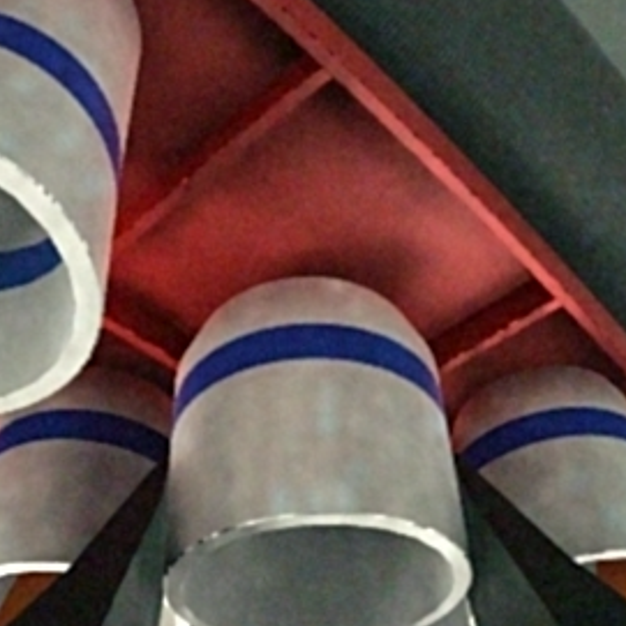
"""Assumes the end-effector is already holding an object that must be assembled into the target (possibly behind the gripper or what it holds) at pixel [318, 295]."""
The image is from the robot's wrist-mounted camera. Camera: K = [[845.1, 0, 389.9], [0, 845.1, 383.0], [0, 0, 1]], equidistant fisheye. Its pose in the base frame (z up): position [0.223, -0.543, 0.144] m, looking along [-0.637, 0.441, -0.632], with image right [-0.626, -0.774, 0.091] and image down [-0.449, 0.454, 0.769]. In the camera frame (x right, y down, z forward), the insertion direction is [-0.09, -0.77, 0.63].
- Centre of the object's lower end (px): (305, 356)
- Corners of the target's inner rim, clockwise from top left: (72, 296), (333, 75), (557, 298), (310, 442)
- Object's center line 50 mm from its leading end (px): (316, 555)
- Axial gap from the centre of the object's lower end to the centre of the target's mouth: 4.9 mm
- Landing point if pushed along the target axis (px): (304, 340)
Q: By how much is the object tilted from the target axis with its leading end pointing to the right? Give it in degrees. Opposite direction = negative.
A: -1
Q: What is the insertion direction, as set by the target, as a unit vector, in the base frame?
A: [0.00, 0.00, -1.00]
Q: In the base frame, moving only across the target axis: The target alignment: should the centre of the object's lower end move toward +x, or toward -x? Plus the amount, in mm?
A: +x, 8.4 mm
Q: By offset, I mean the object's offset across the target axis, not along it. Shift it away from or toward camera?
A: Toward
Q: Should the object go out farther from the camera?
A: No
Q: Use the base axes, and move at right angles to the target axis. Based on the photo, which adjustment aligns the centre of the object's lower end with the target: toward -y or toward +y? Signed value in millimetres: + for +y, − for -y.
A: -11.9
